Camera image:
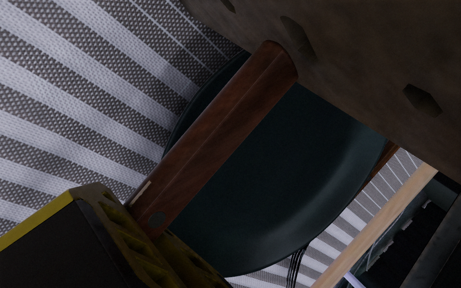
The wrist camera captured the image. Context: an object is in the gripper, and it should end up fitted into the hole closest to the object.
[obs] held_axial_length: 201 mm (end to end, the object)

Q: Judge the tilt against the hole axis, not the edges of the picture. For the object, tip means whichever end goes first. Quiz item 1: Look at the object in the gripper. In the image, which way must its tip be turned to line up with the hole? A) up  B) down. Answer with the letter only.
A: B
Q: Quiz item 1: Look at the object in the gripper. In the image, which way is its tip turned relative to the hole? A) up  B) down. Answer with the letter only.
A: A
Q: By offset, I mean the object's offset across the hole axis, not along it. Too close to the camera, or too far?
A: Too far.
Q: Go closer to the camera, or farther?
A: Closer.
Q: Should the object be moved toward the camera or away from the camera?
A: toward the camera
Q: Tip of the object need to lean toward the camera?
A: Yes
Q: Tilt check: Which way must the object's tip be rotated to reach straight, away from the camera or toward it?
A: The tip must be rotated 6° toward the camera.
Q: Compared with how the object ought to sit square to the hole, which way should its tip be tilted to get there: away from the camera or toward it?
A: Toward it
